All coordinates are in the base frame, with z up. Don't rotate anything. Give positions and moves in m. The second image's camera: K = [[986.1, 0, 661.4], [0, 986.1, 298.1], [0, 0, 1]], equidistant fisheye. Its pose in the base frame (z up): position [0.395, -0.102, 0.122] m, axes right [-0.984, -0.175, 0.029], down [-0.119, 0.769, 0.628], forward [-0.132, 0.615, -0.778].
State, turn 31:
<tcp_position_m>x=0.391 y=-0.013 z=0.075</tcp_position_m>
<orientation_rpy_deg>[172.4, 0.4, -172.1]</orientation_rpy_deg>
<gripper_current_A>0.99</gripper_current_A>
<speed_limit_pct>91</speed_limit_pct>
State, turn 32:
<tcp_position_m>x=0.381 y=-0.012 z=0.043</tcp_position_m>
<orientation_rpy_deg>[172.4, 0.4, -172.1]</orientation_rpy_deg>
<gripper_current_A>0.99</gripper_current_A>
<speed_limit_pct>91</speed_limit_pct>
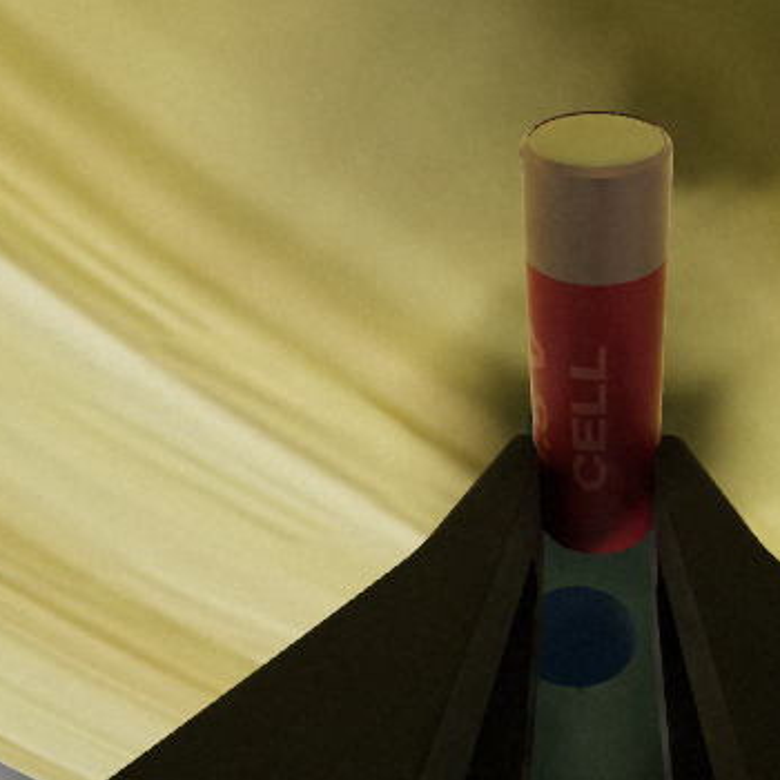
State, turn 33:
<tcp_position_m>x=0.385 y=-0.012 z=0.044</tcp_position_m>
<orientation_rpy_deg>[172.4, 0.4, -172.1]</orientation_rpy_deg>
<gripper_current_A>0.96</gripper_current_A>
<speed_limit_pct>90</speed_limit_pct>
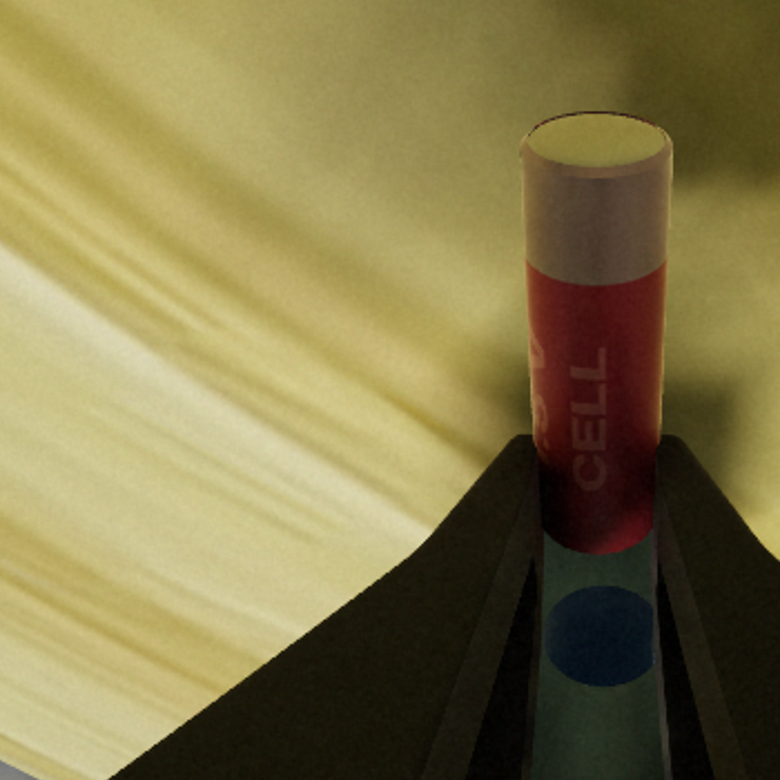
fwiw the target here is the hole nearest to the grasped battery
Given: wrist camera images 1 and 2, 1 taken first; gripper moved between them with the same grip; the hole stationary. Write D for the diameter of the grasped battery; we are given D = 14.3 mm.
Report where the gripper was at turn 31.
x=0.391 y=-0.013 z=0.075
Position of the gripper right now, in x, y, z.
x=0.385 y=-0.012 z=0.044
